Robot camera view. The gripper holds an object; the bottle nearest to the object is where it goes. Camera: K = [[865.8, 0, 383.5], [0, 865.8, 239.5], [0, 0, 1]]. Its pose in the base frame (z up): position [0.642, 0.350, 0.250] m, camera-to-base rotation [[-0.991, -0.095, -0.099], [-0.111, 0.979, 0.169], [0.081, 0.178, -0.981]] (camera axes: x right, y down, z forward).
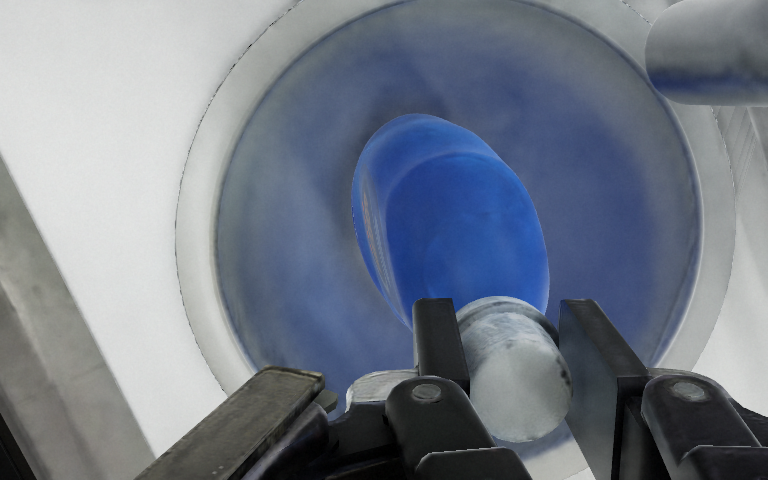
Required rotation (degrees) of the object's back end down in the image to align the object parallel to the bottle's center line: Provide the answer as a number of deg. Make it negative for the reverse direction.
3
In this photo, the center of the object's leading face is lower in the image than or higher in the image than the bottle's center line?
lower
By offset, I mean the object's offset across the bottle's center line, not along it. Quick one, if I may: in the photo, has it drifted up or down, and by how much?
Down, 6 mm
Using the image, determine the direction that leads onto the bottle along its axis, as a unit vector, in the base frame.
[0.00, 0.00, -1.00]
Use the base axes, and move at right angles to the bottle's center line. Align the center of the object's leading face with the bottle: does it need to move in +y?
no
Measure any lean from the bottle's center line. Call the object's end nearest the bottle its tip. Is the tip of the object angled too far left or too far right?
Too far right
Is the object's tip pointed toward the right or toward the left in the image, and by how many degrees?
Toward the right, 2°
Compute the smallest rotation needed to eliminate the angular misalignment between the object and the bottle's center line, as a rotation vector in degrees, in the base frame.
[-3, -2, 0]
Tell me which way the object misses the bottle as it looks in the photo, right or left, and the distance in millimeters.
Left, 3 millimeters
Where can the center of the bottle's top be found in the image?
(485,292)
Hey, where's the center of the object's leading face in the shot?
(496,356)
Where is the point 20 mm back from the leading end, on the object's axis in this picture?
(516,385)
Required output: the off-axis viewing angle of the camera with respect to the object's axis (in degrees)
18°
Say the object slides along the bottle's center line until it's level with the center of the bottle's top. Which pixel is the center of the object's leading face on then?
(471,319)
